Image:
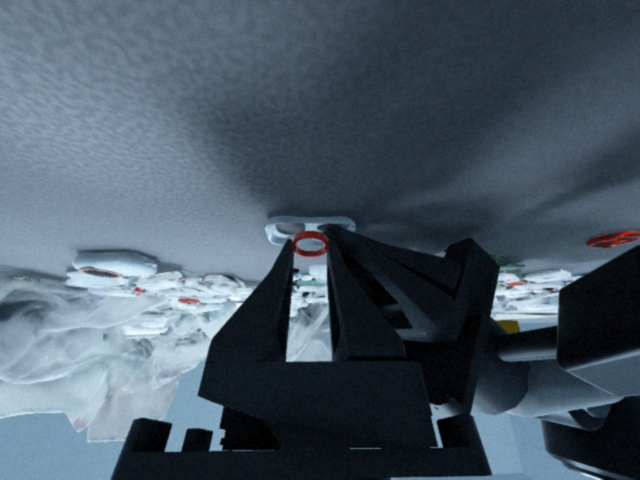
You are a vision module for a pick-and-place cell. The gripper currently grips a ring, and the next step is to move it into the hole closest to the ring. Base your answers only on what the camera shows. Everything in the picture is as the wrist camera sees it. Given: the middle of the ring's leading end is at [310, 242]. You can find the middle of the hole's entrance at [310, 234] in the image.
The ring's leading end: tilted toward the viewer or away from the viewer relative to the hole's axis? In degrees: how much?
7° away
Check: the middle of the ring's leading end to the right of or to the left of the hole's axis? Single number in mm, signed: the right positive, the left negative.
-0.1
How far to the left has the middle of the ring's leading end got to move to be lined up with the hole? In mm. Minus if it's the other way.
-0.1
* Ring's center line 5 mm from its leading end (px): [310, 249]
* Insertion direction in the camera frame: [-0.01, -0.93, 0.36]
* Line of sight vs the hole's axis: 68°
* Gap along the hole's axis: 5.5 mm
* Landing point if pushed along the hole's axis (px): [310, 233]
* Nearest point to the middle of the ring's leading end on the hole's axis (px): [310, 243]
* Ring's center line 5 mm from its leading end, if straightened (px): [310, 250]
